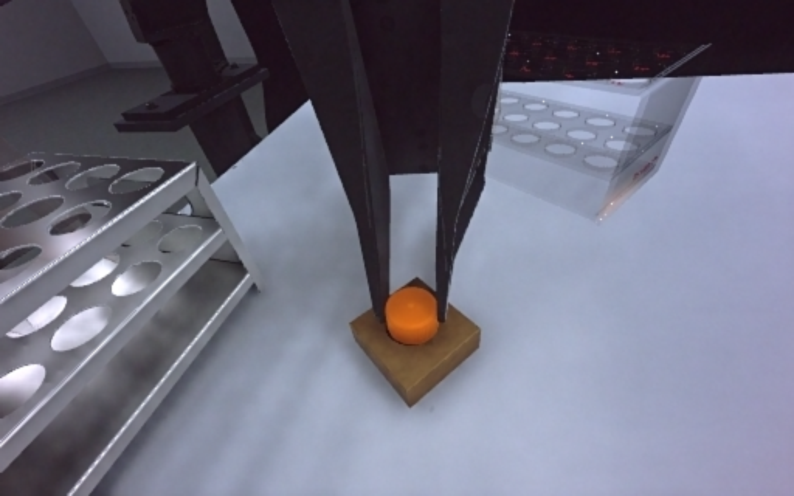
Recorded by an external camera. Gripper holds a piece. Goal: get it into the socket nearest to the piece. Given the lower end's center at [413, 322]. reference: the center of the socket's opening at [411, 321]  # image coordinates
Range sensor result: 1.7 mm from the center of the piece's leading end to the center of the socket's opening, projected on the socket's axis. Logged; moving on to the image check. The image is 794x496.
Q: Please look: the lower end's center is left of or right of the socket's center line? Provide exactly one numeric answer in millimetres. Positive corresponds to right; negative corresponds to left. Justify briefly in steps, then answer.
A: Lower end at [413, 322], socket at [411, 321]
Gap along the axis ≈ 1.7 mm
Pushed straight in, it lands at [413, 324]
Its miss has a component of 1.6 px right
Scale that way ≈ 2.39 px/mm
Offset = 1.6 / 2.39 = 0.7 mm
Answer: 0.7

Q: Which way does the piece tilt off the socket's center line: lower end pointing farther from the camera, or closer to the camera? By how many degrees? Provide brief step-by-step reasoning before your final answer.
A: Lower end at [413, 322]
10 mm back along its center line: [411, 307]
If it were straight, that would be at [410, 307]
The difference has a component of 0.2 px farther from the camera
At about 2.06 px/mm, that's 0.2 / 2.06 = 0.1 mm
Its tail end leans asin(0.1 / 10) = 1° that way, so its lower end points closer to the camera
Answer: Closer, 1°

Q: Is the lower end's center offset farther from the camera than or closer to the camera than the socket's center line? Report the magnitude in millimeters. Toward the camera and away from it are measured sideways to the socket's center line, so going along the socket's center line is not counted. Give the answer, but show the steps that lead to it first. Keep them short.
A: Lower end at [413, 322], socket at [411, 321]
Gap along the axis ≈ 1.7 mm
Pushed straight in, it lands at [413, 324]
Its miss has a component of 4.1 px closer to the camera
Scale that way ≈ 2.01 px/mm
Offset = 4.1 / 2.01 = 2.0 mm
Answer: Closer, 2.0 mm
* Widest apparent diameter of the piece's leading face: 51 px
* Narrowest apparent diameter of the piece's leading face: 42 px
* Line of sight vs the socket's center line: 35°
